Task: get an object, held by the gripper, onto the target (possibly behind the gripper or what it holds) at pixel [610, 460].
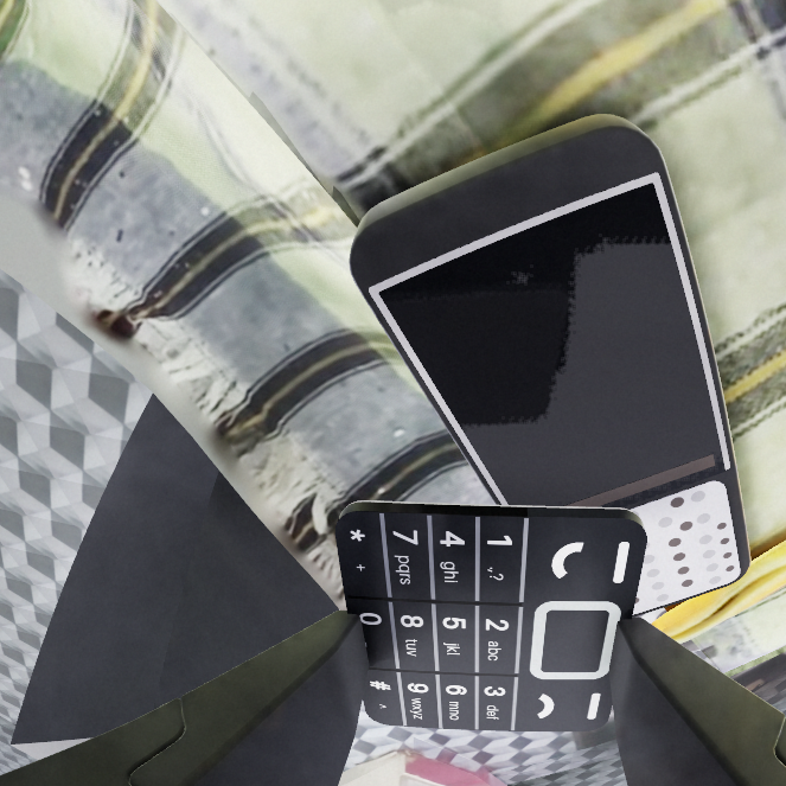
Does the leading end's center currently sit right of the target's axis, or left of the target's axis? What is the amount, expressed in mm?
25.5 mm left
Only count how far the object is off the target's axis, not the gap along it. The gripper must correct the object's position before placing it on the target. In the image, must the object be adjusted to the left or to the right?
To the right
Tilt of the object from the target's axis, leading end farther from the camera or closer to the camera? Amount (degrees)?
15 degrees farther
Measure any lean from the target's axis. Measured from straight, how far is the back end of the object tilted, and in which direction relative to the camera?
15°, toward the camera
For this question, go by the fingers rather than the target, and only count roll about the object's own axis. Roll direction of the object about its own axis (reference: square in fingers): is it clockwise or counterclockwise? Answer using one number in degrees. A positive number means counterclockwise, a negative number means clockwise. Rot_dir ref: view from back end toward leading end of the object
-1
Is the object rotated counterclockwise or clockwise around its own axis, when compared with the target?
clockwise
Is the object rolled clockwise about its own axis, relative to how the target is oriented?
yes
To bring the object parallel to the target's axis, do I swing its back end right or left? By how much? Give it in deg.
3 degrees right
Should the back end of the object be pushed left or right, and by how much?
Right, 3°
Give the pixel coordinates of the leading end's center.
(488, 628)
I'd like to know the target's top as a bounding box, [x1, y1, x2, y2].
[327, 109, 756, 637]
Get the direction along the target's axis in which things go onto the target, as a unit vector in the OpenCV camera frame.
[-0.07, -0.67, 0.74]
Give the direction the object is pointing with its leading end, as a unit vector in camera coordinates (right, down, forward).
[0.02, -0.47, 0.88]
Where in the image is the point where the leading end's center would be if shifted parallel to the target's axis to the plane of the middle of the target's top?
(476, 473)
